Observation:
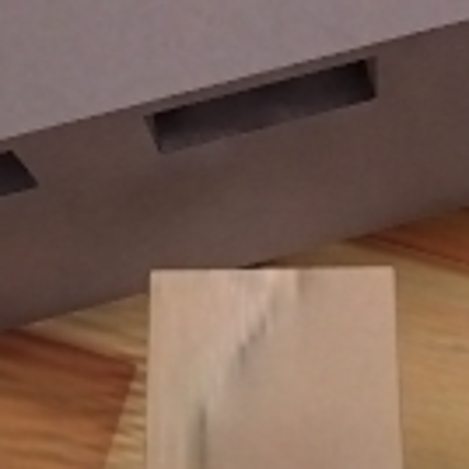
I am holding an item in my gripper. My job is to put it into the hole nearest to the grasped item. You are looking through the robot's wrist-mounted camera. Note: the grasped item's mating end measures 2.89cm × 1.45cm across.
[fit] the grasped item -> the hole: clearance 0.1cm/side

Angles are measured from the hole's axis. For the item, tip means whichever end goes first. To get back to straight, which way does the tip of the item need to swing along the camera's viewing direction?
Away from the camera
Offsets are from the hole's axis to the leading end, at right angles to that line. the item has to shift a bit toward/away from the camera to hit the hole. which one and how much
away, 2 mm
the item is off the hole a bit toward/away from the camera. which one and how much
toward, 2 mm
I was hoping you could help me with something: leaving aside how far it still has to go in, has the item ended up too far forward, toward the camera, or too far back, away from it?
forward
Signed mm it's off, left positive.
4 mm
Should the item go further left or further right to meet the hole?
right
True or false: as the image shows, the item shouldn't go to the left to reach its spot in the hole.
True
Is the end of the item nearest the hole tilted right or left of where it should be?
right
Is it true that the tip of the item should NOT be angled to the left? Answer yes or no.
no
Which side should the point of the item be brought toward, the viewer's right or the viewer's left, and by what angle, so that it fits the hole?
The viewer's left, 13°
